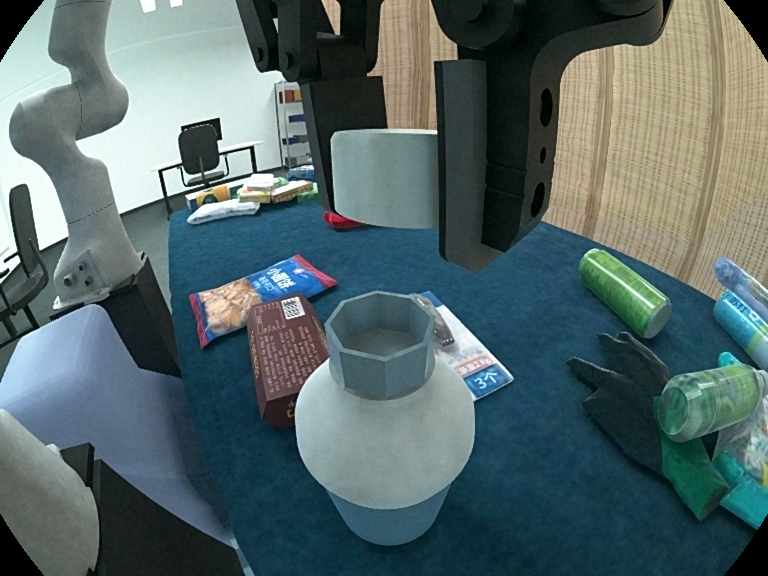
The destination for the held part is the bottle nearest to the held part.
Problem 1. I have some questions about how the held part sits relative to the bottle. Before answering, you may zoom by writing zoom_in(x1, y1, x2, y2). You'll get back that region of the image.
zoom_in(240, 50, 610, 420)
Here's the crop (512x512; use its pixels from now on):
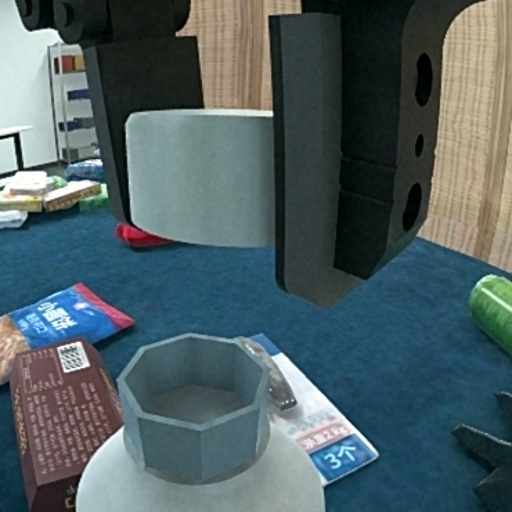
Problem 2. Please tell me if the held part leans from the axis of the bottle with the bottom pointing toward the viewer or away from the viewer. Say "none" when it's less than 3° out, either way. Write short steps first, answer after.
Bottom at (235, 212)
10 mm back along its center line: (236, 155)
If it were straight, that would be at (236, 155)
The difference has a component of 0.2 px away from the viewer
At about 0.96 px/mm, that's 0.2 / 0.96 = 0.2 mm
Its back end leans asin(0.2 / 10) = 1° that way, so its bottom points toward the viewer
Final answer: none
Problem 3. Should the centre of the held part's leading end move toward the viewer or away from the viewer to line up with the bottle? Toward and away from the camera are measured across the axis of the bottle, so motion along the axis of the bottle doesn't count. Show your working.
Bottom at (235, 212), bottle at (194, 374)
Gap along the axis ≈ 30.4 mm
Pushed straight on, it lands at (232, 355)
Its miss has a component of 19.5 px away from the viewer
Scale that way ≈ 3.0 px/mm
Offset = 19.5 / 3.0 = 6.5 mm
Final answer: toward
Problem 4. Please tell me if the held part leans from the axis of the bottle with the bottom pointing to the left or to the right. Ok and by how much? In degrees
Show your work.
Bottom at (235, 212)
10 mm back along its center line: (236, 155)
If it were straight, that would be at (236, 155)
The difference has a component of 1.0 px to the right
At about 6.02 px/mm, that's 1.0 / 6.02 = 0.2 mm
Its back end leans asin(0.2 / 10) = 1° that way, so its bottom points to the left
Final answer: left, 1°
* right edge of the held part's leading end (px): (336, 216)
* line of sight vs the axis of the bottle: 52°
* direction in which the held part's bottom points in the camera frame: [0.00, 0.86, 0.52]
